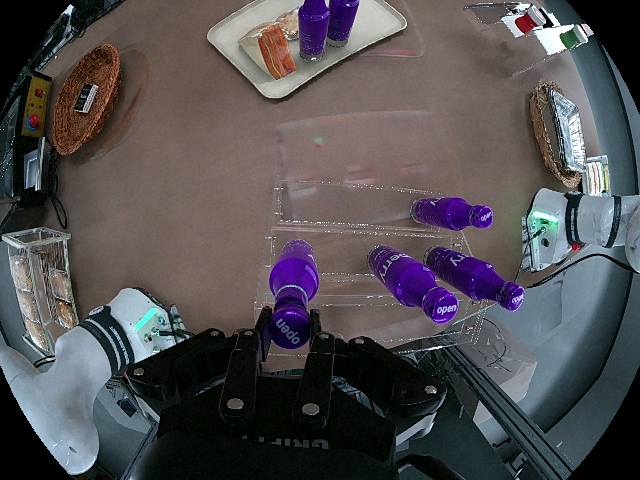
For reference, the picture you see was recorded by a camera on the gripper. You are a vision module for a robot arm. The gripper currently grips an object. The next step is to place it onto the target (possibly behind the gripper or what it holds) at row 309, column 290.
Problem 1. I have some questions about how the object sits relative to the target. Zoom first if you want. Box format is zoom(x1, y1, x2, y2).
zoom(240, 270, 340, 370)
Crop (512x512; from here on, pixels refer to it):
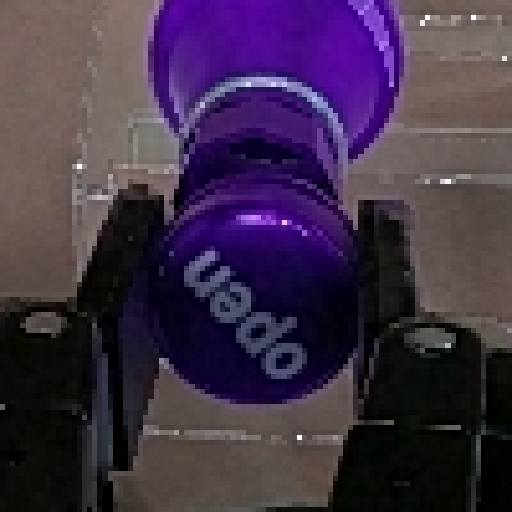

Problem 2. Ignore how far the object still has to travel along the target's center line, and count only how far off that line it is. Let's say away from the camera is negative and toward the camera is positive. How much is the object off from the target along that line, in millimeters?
-7.4 mm

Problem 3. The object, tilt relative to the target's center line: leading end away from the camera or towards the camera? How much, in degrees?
Away, 12 deg

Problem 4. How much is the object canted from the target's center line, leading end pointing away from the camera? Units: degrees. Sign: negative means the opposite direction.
12
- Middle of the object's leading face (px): [263, 272]
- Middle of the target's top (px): [256, 203]
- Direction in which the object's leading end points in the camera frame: [-0.04, 0.06, 1.00]
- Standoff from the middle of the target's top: 6.6 mm
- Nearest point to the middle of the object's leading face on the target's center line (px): [253, 224]
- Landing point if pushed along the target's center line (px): [265, 250]
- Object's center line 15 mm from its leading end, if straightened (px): [257, 327]
